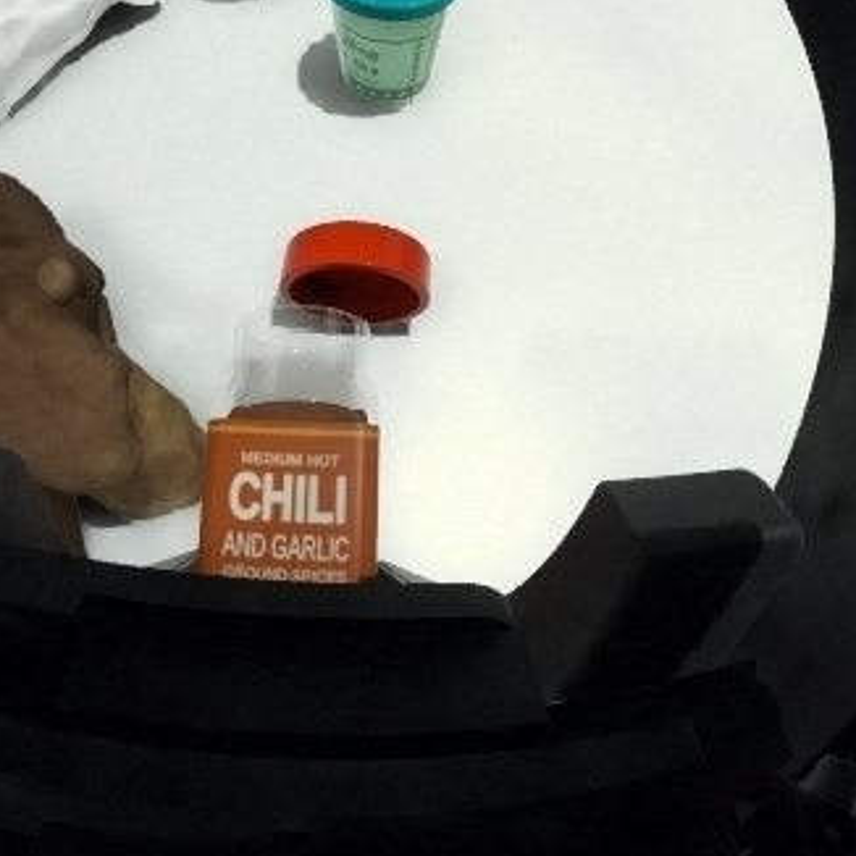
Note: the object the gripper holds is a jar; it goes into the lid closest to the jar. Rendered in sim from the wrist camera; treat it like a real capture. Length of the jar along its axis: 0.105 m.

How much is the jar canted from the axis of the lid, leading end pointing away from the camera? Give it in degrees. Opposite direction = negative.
-0.7
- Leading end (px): x=302, y=328
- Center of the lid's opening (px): x=354, y=297
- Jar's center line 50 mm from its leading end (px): x=293, y=506
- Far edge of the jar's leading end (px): x=301, y=349
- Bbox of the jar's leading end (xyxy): [235, 304, 369, 348]
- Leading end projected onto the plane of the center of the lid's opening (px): x=307, y=291
